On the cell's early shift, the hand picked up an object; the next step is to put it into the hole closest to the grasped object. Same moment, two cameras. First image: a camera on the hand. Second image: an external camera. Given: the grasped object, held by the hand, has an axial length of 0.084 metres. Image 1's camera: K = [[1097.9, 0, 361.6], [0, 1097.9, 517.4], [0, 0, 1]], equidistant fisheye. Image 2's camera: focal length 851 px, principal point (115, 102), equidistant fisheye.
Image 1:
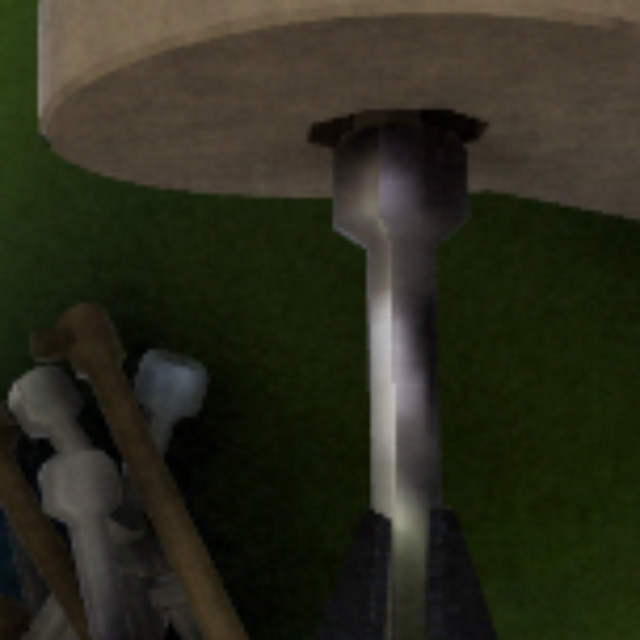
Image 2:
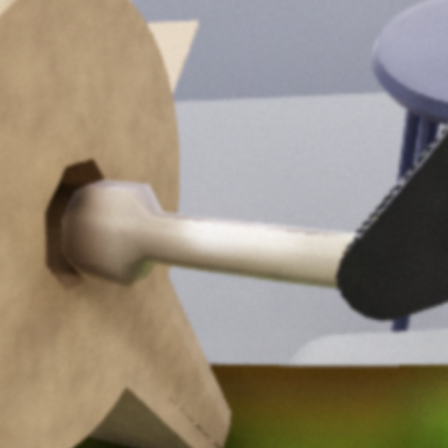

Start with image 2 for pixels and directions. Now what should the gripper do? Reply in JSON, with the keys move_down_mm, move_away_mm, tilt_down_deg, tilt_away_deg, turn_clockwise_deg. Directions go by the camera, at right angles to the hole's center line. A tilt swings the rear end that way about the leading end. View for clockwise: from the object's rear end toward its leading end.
{"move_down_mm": -0.2, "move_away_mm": -0.1, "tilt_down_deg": 0, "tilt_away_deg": 1, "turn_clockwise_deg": 0}
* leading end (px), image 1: (397, 137)
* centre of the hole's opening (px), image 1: (397, 132)
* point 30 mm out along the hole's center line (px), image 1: (412, 509)
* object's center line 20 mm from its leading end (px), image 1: (404, 386)
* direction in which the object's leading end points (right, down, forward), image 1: [-0.02, -1.00, -0.09]
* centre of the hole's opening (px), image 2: (79, 224)
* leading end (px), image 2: (82, 227)
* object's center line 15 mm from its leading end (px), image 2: (208, 244)
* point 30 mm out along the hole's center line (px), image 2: (348, 260)
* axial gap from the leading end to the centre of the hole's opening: 0.4 mm
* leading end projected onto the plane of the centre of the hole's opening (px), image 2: (79, 226)
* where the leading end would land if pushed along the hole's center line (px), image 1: (397, 133)
